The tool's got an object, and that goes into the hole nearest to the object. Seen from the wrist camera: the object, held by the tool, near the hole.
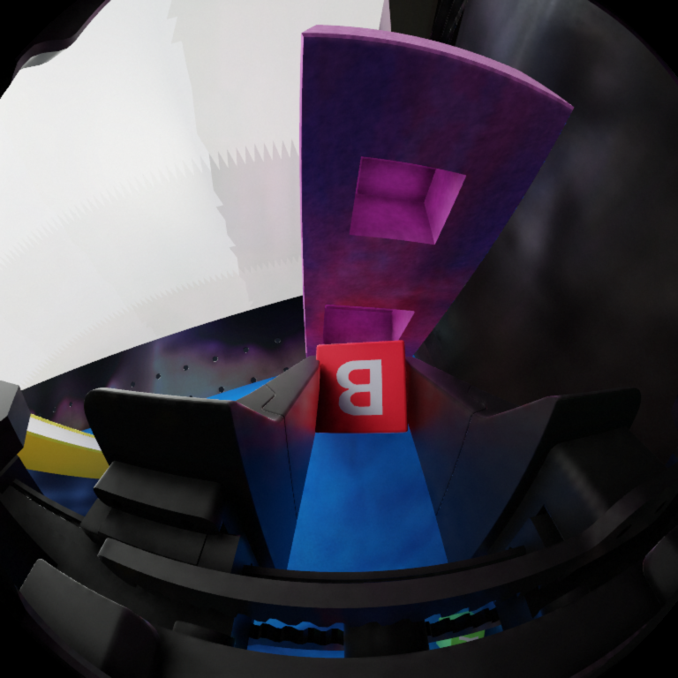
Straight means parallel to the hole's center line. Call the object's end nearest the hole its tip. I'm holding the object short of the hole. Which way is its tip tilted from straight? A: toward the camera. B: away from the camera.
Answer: A

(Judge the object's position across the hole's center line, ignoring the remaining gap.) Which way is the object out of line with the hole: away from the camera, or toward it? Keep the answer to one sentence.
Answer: It is out of line away from the camera.
